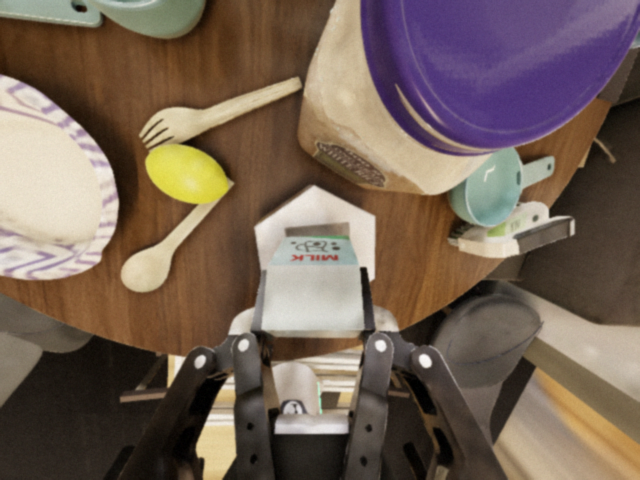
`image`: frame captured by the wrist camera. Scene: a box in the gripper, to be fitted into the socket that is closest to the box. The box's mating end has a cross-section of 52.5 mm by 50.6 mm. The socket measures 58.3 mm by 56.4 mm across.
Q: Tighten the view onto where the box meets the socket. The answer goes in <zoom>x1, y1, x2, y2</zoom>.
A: <zoom>250, 140, 450, 340</zoom>
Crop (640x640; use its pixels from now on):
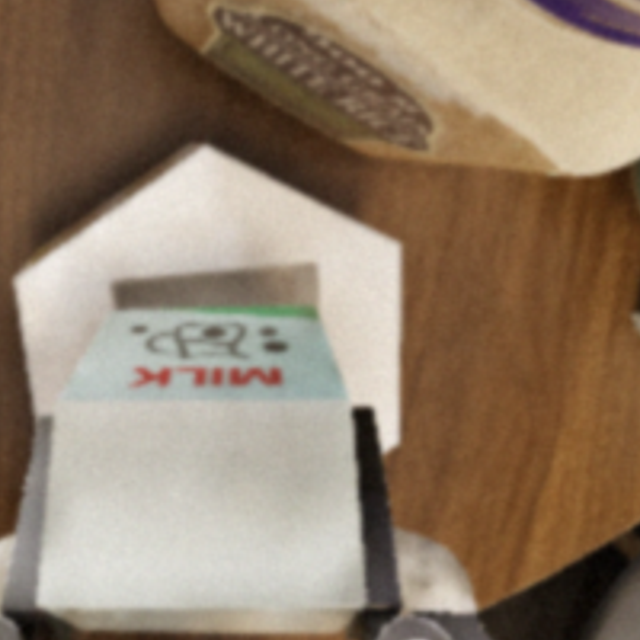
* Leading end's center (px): (215,397)
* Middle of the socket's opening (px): (221,367)
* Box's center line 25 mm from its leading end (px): (211,445)
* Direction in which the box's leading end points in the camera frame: [0.03, -0.33, 0.94]
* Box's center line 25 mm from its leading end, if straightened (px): (230,439)
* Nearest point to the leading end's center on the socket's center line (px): (230,389)
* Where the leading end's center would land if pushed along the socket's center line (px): (208,375)
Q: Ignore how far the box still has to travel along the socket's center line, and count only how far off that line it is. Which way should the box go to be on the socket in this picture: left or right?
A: right
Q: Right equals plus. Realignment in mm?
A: 4.5 mm
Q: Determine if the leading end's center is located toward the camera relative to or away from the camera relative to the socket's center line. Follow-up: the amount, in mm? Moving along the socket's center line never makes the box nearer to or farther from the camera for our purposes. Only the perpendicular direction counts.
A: 0.7 mm away
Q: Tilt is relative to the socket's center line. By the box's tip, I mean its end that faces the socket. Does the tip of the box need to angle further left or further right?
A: Further left
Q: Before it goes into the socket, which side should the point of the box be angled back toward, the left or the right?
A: It should be angled back toward the left.
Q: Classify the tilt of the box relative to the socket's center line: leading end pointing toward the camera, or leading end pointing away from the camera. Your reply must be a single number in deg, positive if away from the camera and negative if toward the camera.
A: 0
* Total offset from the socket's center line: 4.5 mm
